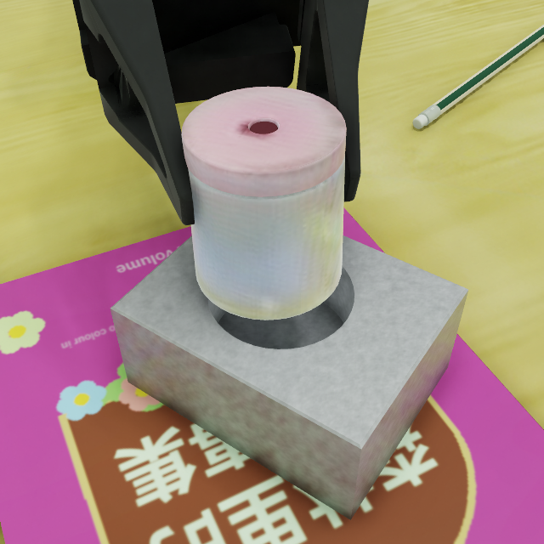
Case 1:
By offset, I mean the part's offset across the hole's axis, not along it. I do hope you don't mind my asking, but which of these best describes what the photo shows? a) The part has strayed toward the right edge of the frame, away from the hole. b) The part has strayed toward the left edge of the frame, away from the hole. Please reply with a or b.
b

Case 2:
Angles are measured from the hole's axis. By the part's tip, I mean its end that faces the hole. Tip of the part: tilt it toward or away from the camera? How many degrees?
Away, 3°

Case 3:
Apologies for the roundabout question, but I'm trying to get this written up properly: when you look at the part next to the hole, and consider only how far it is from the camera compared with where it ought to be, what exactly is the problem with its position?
It's too far from the camera

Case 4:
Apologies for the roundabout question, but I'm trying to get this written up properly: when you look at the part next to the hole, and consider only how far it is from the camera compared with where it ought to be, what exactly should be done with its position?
Move it closer to the camera
